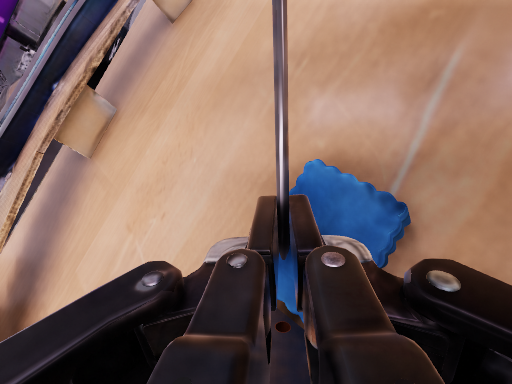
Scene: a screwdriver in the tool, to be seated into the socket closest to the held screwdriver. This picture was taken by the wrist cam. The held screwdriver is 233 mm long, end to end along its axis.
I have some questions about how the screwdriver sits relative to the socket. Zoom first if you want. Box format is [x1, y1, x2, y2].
[200, 184, 400, 384]
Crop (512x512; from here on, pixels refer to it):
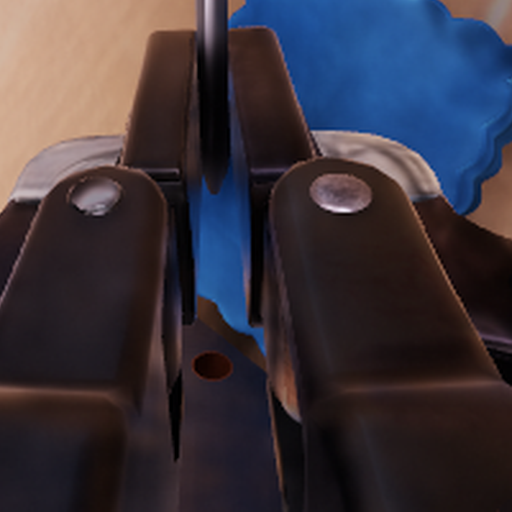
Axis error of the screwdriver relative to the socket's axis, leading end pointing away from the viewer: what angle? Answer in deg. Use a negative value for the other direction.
5
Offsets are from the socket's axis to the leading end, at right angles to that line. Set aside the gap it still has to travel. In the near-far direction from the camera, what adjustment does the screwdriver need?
Move it farther from the camera.
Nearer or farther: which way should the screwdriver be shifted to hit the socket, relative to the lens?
Farther
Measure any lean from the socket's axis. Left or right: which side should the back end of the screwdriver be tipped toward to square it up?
Right
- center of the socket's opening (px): [212, 365]
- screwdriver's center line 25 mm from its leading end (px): [208, 34]
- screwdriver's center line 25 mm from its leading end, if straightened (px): [218, 31]
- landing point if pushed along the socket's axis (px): [210, 374]
